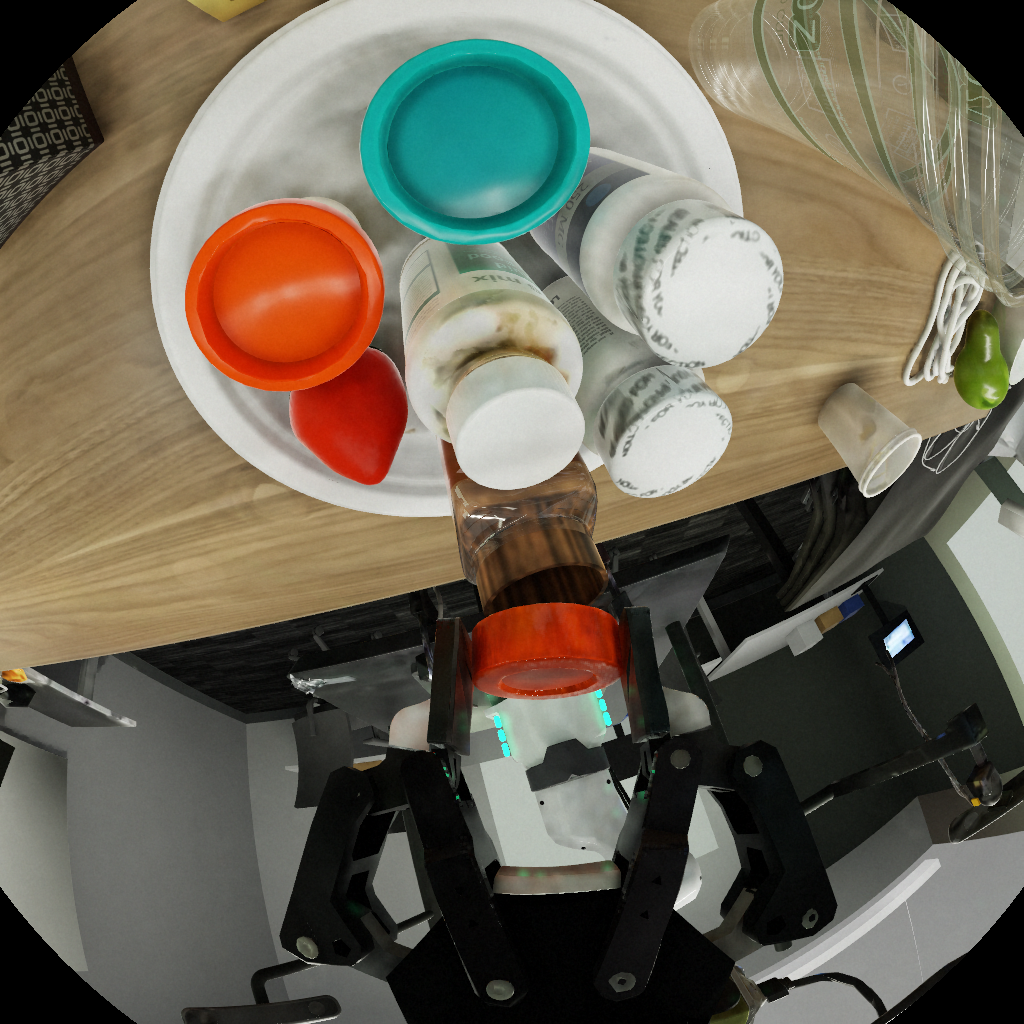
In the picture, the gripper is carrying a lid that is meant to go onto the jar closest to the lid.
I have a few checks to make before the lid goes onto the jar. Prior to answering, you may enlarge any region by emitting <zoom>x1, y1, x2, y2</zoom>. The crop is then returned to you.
<zoom>430, 510, 650, 730</zoom>
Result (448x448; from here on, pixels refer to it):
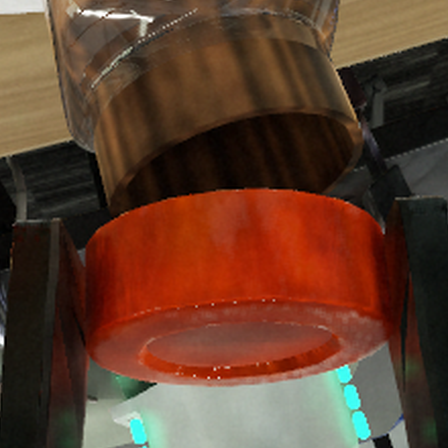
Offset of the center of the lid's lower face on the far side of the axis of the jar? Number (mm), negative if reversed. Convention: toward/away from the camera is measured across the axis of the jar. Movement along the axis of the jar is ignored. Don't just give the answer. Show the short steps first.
Leading end at (234, 254), jar at (239, 183)
Gap along the axis ≈ 5.5 mm
Pushed straight on, it lands at (224, 221)
Its miss has a component of 31.8 px away from the camera
Scale that way ≈ 2.84 px/mm
Offset = 31.8 / 2.84 = 11.2 mm
Answer: 11.2
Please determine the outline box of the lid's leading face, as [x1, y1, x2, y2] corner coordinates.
[85, 187, 382, 302]
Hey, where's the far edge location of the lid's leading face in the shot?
(250, 301)
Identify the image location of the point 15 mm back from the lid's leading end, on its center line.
(240, 350)
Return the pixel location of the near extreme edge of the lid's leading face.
(212, 190)
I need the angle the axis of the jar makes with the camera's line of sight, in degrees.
64 degrees
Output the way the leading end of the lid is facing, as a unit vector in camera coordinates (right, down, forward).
[-0.02, -0.78, 0.62]
